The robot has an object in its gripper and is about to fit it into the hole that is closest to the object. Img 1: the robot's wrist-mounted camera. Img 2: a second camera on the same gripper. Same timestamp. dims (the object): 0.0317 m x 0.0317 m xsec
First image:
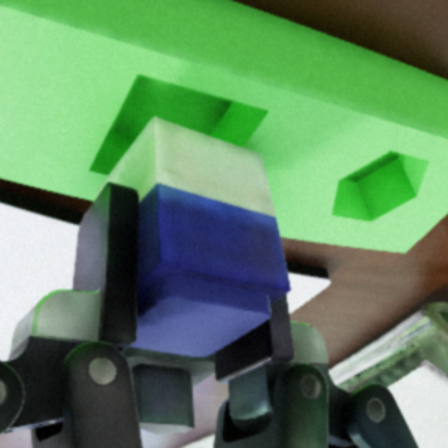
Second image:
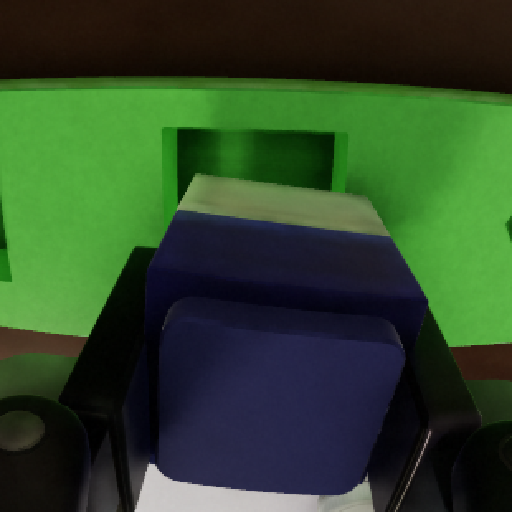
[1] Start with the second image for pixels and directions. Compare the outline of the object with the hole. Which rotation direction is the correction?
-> Counterclockwise

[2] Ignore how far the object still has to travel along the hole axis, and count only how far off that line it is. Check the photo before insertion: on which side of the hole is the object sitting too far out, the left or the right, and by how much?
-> The right, 3.3 mm

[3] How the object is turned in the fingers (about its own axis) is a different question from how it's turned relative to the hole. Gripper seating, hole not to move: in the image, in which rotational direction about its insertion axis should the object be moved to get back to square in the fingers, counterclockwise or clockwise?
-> Counterclockwise

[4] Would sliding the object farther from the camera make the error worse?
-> Yes

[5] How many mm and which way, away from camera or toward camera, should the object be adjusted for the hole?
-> 7.8 mm toward the camera.

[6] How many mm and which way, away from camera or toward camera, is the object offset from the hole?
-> 7.8 mm away from the camera.
